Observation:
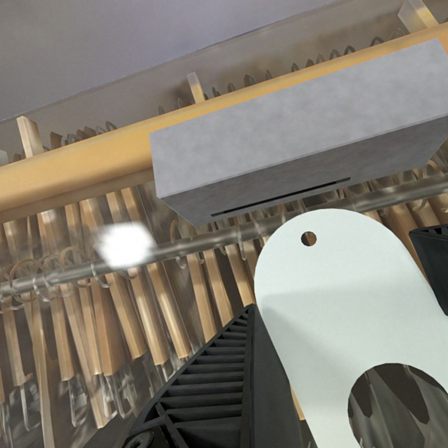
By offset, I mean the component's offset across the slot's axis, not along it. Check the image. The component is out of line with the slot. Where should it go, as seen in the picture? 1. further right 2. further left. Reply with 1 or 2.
2

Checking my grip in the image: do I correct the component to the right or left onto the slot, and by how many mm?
Left, 5.0 mm

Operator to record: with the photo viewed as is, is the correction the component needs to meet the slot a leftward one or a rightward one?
Leftward

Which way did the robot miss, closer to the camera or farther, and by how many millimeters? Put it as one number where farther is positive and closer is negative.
-27.4 mm

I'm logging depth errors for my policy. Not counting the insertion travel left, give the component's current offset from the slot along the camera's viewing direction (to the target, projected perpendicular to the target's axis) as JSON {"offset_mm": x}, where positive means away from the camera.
{"offset_mm": -27.4}

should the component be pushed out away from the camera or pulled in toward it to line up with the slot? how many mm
pushed out away from the camera, 27.4 mm

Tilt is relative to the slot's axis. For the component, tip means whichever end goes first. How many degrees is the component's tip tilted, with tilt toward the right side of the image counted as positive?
-11°

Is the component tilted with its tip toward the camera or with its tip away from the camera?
It's tilted 4° with its tip toward the camera.

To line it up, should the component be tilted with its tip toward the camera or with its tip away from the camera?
Tilt it 4° with its tip away from the camera.

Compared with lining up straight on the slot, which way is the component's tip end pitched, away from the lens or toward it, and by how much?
Toward the lens, 4°
